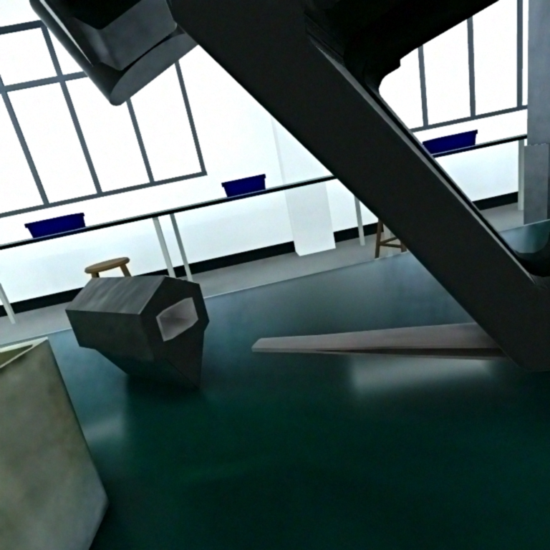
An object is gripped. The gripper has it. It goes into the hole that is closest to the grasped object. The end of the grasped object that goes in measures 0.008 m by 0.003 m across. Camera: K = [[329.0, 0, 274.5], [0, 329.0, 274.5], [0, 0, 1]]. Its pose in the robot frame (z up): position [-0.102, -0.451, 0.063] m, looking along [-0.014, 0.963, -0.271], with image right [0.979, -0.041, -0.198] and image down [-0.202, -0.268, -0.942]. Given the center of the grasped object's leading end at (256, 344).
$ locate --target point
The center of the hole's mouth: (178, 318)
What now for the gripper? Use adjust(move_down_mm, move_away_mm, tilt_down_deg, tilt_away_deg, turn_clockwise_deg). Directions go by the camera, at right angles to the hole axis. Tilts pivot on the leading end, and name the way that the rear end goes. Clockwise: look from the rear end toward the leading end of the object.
adjust(-5.6, 0.7, 6, 0, 0)
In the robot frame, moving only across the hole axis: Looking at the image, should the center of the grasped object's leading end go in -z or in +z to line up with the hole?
+z
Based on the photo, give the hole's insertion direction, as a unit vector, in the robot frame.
[-0.84, 0.54, 0.00]
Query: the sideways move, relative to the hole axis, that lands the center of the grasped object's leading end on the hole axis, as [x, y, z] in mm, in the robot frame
[1.9, 3.0, 4.5]
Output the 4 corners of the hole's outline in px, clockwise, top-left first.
(158, 315), (189, 297), (196, 321), (166, 340)
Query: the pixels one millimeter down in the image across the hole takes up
3.1
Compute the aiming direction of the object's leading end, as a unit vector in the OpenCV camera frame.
[-0.85, 0.12, 0.51]
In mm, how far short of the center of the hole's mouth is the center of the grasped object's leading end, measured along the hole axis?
32.1 mm
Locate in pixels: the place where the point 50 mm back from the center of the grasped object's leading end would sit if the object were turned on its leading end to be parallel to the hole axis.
(478, 368)
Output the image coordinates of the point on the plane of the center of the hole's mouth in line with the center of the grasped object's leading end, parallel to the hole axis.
(174, 335)
